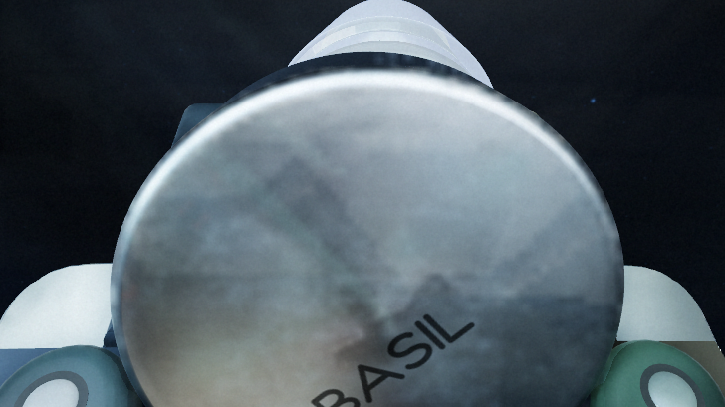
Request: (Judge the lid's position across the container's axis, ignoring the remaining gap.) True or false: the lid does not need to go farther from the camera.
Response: True
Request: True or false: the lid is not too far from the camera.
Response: False
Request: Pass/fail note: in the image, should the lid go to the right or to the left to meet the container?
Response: To the right
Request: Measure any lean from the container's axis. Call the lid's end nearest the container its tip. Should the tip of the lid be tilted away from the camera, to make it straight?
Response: No
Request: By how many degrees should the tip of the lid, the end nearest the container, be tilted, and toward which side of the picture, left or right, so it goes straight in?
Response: 4° to the right
